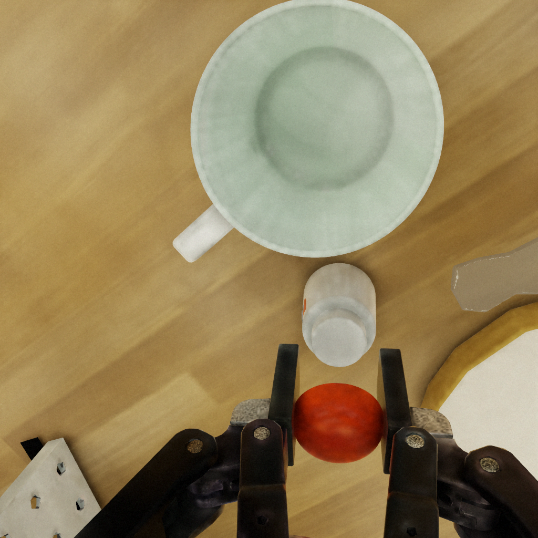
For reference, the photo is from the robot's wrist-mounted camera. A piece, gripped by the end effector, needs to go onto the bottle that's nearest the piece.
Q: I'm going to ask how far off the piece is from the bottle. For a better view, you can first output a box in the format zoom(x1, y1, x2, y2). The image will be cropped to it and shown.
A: zoom(200, 270, 420, 490)
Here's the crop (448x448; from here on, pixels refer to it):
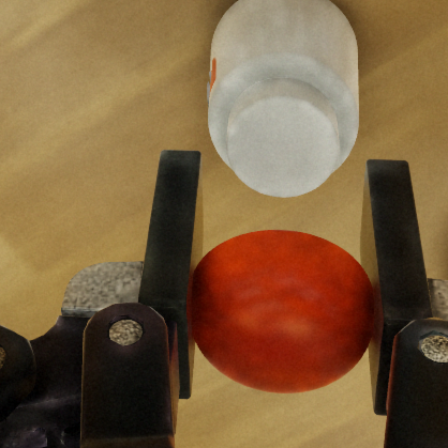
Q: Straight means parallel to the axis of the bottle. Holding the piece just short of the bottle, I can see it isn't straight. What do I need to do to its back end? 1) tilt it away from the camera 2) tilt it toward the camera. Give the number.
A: 2
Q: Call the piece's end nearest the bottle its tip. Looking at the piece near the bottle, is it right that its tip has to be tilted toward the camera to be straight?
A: No
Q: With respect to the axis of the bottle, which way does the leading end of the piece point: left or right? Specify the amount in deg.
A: 0 degrees
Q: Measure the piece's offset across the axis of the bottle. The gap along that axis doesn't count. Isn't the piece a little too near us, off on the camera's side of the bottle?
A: No
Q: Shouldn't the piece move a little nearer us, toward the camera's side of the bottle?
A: Yes
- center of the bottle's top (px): x=282, y=149
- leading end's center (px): x=280, y=295
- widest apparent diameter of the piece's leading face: 186 px
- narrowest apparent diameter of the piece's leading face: 130 px
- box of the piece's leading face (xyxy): [188, 227, 373, 357]
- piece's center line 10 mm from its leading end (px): x=279, y=344
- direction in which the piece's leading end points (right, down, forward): [0.11, -0.52, 0.85]
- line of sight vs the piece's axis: 47 degrees
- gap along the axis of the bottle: 39 mm
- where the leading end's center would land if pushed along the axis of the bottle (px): x=282, y=178
